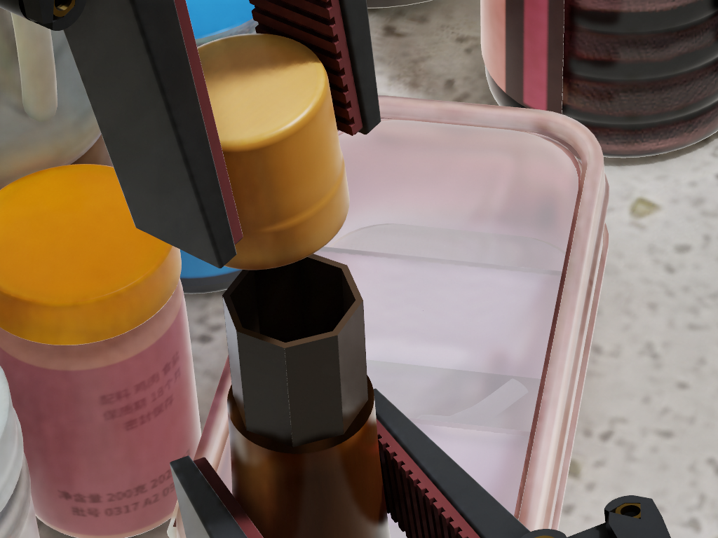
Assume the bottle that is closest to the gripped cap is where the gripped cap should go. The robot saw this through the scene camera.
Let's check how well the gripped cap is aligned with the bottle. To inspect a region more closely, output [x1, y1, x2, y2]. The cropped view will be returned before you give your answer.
[40, 0, 450, 410]
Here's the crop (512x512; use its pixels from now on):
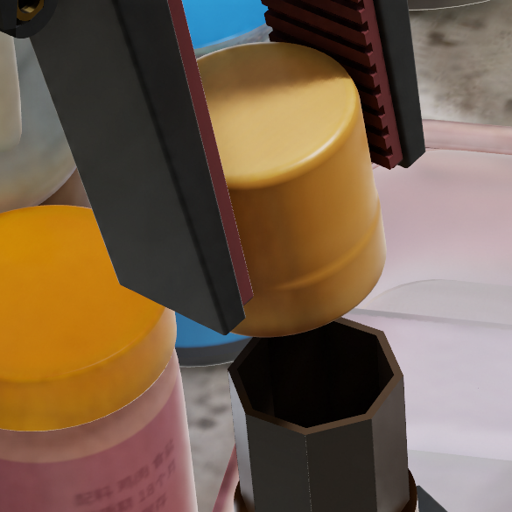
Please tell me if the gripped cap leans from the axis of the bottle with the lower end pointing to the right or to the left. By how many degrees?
6° right
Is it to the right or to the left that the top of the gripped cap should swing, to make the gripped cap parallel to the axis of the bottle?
Right
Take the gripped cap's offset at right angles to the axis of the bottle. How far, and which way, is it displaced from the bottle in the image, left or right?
4 mm left
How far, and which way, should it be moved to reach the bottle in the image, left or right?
4 mm right
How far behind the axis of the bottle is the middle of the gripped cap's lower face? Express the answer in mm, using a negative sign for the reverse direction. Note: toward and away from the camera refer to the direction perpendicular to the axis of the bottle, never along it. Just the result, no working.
3
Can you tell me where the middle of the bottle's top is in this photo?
[314, 371]
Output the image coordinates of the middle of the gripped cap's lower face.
[283, 265]
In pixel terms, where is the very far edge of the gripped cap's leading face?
[278, 197]
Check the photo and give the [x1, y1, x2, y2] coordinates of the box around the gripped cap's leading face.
[180, 196, 387, 338]
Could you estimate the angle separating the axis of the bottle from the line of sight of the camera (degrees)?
46
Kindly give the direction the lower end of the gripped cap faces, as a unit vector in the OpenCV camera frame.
[0.14, 0.71, 0.68]
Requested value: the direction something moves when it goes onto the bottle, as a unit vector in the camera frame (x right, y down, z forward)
[0.04, 0.73, 0.68]
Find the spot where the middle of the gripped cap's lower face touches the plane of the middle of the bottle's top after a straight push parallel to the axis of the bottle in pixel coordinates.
[291, 358]
